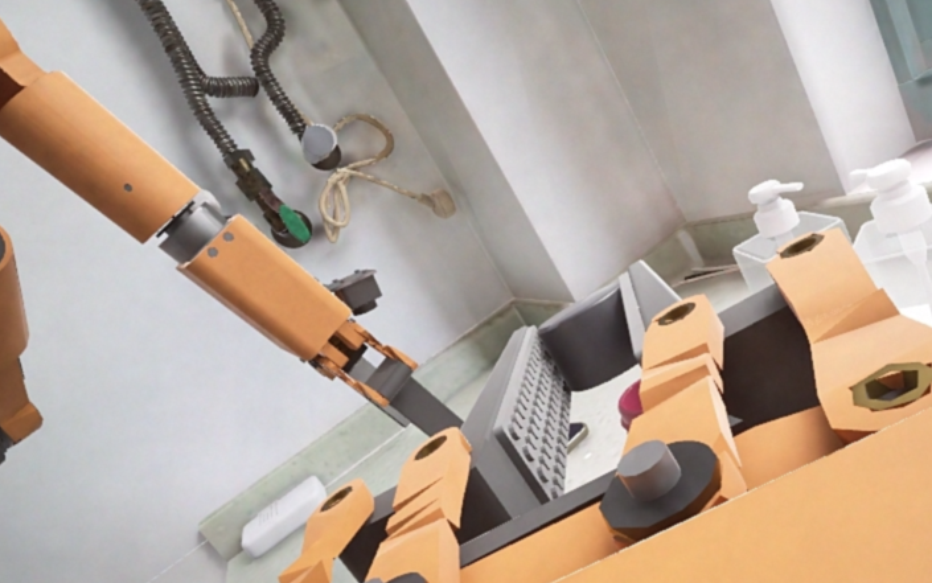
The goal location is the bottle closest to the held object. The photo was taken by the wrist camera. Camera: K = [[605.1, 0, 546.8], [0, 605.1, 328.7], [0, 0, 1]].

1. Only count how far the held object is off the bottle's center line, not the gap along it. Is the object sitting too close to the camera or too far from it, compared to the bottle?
Too close
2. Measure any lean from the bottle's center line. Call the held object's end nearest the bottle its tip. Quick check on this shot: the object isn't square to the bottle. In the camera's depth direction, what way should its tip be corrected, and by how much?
Away from the camera, 11°
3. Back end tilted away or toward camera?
away
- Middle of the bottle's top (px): (651, 390)
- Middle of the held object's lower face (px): (613, 366)
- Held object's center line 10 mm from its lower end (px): (594, 333)
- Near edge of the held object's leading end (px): (617, 376)
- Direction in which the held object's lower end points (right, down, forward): [0.50, 0.86, 0.10]
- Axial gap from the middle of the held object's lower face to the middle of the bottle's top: 14.8 mm
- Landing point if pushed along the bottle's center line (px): (638, 410)
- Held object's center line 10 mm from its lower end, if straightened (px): (595, 335)
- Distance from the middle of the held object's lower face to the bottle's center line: 9.2 mm
